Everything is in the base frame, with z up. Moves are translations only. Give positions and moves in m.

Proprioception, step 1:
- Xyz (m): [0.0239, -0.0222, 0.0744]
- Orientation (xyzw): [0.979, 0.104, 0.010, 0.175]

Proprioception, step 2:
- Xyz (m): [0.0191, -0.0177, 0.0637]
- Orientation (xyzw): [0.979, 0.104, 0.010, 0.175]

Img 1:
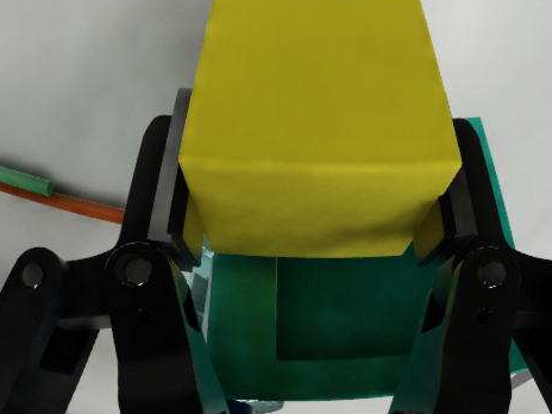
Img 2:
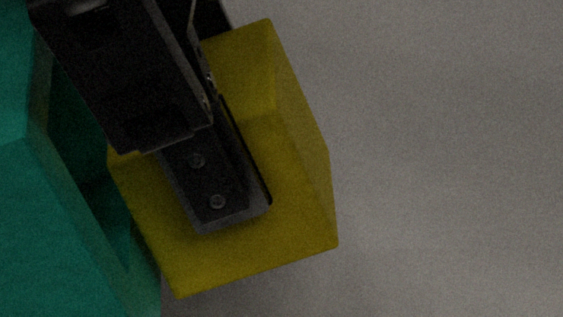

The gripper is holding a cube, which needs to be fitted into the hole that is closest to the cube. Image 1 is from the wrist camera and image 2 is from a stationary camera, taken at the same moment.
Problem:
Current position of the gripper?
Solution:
[0.0191, -0.0177, 0.0637]
